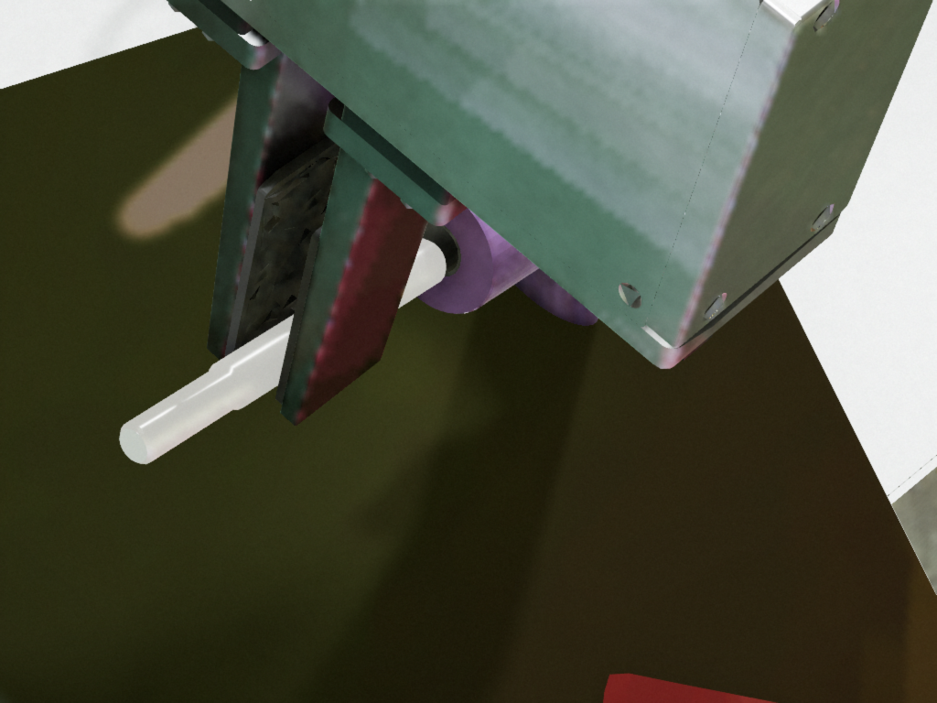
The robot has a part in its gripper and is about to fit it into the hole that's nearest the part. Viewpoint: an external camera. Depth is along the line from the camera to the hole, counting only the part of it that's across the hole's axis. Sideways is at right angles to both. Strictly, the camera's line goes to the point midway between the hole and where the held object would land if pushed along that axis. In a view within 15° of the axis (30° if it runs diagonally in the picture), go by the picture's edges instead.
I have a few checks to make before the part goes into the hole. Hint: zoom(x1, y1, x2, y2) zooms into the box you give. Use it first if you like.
zoom(380, 210, 480, 310)
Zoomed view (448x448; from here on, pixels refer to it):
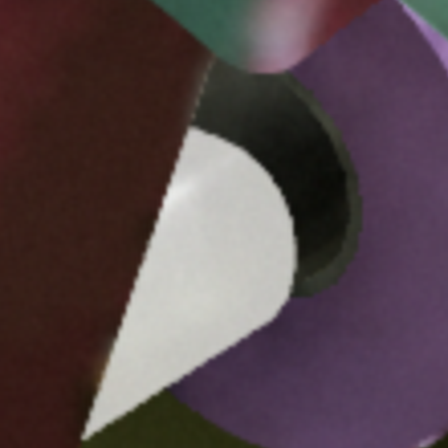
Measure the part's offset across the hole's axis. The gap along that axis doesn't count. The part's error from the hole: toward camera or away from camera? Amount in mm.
Away from camera, 1.4 mm.
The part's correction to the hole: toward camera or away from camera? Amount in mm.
Toward camera, 1.4 mm.
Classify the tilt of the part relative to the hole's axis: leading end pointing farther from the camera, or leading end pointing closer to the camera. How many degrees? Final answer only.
0°
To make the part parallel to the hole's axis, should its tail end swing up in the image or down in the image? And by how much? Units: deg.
0°
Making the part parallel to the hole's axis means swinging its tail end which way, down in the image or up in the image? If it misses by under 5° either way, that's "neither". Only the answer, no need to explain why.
neither
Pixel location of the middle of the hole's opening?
(253, 171)
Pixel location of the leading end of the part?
(226, 217)
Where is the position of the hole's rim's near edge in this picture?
(324, 126)
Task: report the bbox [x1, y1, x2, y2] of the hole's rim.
[159, 58, 348, 283]
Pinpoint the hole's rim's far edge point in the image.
(183, 215)
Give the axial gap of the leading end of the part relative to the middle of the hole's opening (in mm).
1.5
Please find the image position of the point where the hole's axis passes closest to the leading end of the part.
(231, 185)
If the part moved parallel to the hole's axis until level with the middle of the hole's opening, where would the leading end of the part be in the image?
(247, 203)
